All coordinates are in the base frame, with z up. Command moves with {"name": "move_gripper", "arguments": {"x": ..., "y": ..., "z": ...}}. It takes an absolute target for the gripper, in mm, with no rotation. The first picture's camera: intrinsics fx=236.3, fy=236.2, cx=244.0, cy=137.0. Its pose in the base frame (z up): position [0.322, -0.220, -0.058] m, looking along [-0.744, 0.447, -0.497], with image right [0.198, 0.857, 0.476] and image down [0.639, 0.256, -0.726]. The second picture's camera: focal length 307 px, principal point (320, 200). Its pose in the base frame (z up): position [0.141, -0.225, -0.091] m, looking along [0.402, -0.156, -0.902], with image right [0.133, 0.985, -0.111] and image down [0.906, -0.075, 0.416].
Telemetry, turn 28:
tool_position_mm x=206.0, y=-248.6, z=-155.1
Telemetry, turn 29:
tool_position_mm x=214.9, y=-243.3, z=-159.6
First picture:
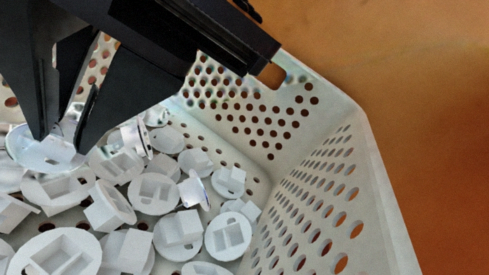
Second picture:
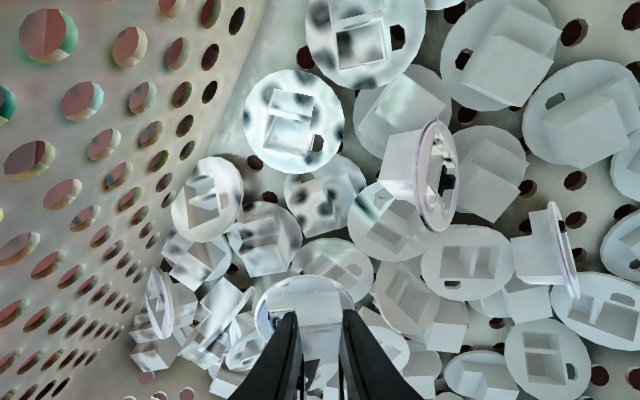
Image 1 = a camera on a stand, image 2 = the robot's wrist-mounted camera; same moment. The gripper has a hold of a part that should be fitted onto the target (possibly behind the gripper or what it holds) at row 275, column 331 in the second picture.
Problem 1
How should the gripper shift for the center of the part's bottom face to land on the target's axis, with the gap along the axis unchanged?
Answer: {"name": "move_gripper", "arguments": {"x": 216.5, "y": -236.2, "z": -159.6}}
